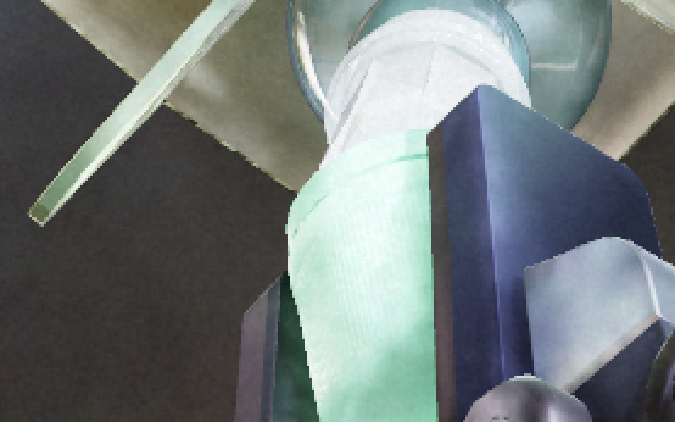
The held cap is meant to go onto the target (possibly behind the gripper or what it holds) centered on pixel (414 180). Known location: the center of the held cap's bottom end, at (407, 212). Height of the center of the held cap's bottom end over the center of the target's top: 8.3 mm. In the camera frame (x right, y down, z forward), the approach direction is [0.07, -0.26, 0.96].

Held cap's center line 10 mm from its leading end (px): (429, 291)
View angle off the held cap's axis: 51°
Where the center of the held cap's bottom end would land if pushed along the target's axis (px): (414, 183)
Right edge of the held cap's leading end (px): (523, 205)
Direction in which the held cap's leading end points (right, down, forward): [-0.21, -0.67, 0.71]
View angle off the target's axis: 21°

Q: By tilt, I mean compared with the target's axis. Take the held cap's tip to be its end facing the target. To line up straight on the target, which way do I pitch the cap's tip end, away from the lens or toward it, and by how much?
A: Away from the lens, 25°

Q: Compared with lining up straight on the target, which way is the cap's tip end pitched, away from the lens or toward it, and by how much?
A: Toward the lens, 25°

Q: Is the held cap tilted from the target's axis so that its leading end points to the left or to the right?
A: Left

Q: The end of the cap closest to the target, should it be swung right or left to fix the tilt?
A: It should be swung right.
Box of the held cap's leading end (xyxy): [286, 126, 525, 289]
